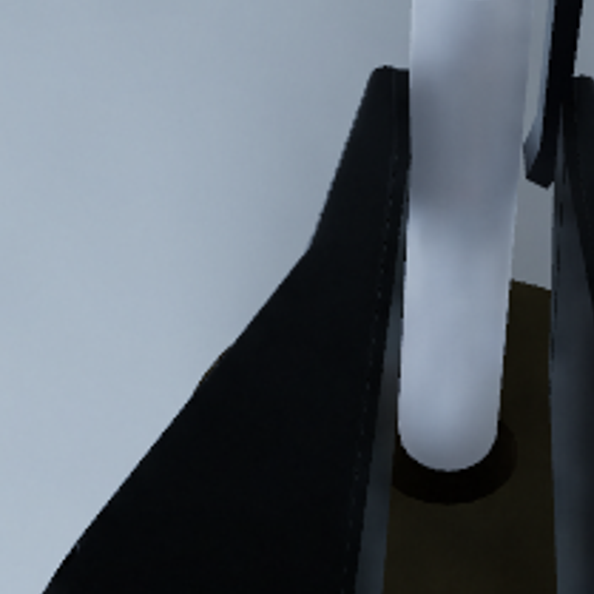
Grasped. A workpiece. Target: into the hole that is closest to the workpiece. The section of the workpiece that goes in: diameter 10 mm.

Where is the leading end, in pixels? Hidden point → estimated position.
(447, 430)

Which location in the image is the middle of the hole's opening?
(445, 450)

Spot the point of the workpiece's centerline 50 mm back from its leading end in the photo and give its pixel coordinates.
(469, 93)

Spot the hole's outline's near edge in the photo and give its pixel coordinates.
(443, 505)

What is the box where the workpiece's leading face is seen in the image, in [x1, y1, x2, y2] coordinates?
[397, 390, 496, 472]

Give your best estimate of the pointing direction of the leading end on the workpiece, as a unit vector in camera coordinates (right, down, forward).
[-0.03, 0.67, 0.74]

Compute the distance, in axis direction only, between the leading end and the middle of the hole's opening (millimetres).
3.1 mm

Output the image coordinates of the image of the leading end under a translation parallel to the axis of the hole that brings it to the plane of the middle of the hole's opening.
(446, 451)

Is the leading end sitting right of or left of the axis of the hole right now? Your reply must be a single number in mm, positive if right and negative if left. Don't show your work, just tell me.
0.1

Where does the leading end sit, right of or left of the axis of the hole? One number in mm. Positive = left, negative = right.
-0.1

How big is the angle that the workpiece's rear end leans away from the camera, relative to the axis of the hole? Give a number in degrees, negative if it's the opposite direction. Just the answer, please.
-9
